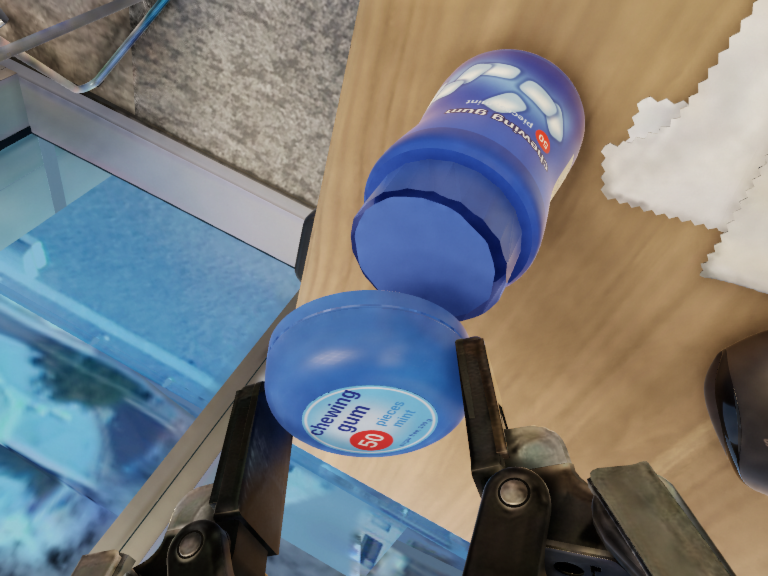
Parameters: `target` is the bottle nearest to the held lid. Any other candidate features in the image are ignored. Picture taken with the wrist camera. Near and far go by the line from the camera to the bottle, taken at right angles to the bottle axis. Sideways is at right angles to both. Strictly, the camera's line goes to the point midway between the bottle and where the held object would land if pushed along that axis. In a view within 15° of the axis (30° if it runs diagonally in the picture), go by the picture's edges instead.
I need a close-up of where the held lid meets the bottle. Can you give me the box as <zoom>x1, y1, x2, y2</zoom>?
<zoom>240, 120, 620, 500</zoom>
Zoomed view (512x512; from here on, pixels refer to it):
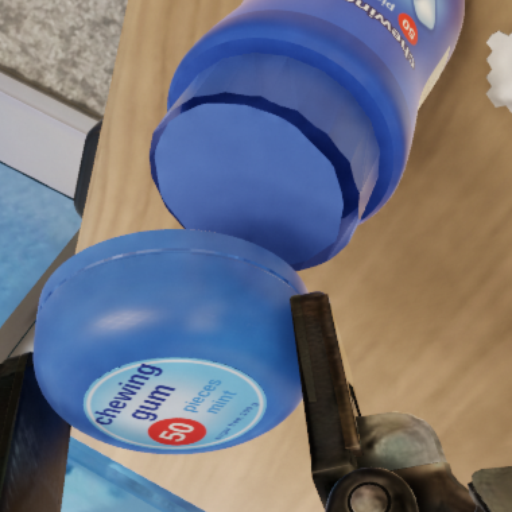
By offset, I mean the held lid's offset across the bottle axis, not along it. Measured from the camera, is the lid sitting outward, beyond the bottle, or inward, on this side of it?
Outward
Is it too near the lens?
No
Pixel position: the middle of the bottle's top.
[244, 191]
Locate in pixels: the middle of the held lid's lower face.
[175, 315]
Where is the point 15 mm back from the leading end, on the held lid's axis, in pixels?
[175, 379]
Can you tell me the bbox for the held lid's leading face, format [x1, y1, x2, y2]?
[39, 223, 310, 386]
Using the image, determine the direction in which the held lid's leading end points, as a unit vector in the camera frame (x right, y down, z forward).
[-0.01, -0.73, 0.68]
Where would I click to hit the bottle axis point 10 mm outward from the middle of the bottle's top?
[227, 219]
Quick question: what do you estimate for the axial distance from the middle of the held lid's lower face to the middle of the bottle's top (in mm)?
26.8
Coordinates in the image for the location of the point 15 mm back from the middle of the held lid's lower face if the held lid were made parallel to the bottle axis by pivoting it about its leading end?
[142, 370]
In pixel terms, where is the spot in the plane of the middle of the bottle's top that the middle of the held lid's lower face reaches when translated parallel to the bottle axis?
[225, 232]
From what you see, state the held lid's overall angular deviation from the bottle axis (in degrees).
25
